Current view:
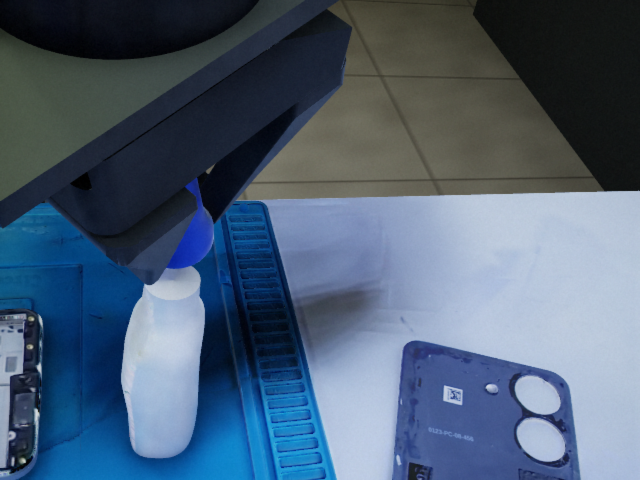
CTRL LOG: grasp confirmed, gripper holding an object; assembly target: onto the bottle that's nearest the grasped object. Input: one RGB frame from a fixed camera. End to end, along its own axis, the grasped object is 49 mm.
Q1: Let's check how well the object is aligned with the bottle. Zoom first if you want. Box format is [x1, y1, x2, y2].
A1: [90, 170, 260, 340]
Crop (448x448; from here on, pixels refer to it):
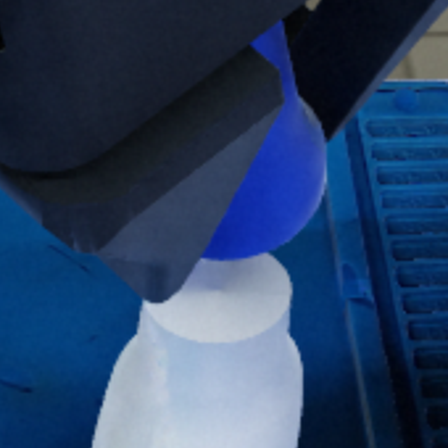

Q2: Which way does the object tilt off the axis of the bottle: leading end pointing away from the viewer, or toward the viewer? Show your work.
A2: If it were straight, the object would be seen about 47° from end-on
It's seen about 33° from end-on
Its top leans 47 - 33 = 14° toward the viewer, so its leading end points away from the viewer
=> away
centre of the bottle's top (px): [219, 291]
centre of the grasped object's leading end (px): [227, 180]
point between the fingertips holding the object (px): [212, 182]
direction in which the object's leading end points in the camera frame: [-0.16, 0.54, 0.83]
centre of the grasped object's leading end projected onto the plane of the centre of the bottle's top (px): [223, 291]
